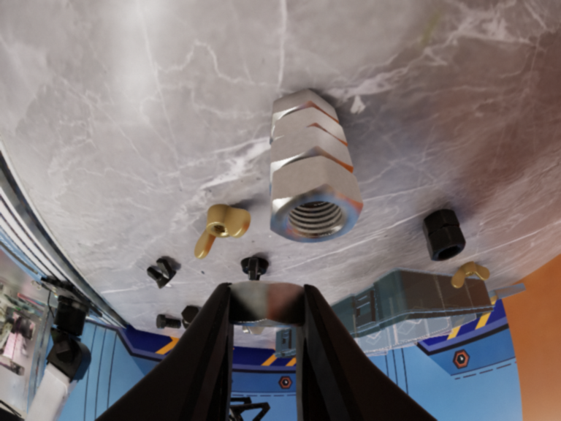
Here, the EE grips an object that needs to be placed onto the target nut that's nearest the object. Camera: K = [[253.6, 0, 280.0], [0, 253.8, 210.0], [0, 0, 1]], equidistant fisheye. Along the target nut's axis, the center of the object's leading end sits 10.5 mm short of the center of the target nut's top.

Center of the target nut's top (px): (315, 221)
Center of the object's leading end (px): (267, 287)
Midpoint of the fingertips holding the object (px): (267, 299)
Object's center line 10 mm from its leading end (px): (266, 320)
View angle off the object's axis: 79°
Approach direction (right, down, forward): [0.00, -0.79, 0.61]
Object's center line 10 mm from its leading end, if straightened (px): (266, 319)
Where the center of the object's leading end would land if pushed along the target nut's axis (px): (268, 257)
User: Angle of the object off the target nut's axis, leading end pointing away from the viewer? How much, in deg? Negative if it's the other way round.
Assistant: -10
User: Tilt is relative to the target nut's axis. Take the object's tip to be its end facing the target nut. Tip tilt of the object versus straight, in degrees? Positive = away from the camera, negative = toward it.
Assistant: -10°
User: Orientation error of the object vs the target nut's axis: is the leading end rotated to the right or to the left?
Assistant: Right
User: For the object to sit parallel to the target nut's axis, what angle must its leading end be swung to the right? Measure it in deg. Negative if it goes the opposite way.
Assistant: -2
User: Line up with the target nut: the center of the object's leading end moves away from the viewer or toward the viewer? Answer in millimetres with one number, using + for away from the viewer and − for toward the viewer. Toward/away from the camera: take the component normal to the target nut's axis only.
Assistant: -19.6
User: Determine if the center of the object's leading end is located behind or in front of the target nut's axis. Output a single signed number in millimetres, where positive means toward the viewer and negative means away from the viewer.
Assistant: -19.6
